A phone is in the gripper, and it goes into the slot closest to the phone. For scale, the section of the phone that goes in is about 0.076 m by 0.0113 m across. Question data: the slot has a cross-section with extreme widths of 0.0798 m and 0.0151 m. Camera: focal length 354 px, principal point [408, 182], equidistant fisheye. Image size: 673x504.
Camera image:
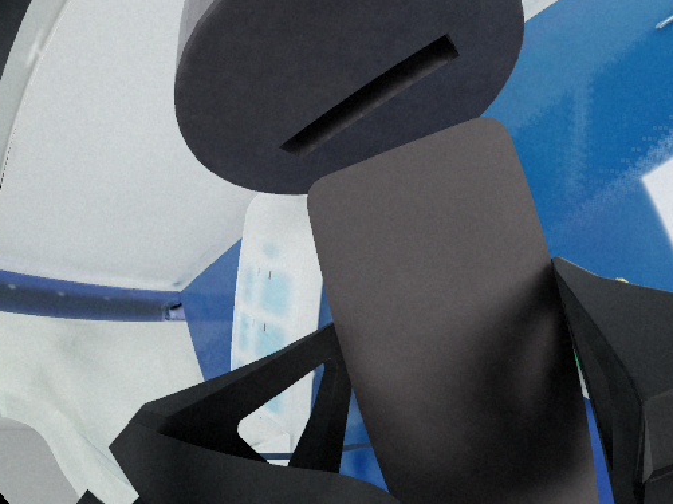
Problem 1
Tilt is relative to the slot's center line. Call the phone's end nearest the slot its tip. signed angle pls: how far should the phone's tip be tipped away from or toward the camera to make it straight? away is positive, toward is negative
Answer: +10°
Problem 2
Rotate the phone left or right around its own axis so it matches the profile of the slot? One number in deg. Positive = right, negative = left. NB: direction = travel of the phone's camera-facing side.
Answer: -1
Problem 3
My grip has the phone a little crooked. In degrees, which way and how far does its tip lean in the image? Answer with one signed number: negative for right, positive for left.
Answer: -9°
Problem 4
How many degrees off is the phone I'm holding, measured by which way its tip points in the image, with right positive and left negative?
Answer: 9°
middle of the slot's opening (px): [366, 100]
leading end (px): [398, 152]
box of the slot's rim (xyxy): [278, 32, 459, 158]
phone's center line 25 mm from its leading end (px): [417, 221]
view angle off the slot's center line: 51°
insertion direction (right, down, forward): [-0.38, -0.84, 0.40]
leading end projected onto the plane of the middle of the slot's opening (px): [373, 97]
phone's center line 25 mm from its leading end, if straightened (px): [426, 215]
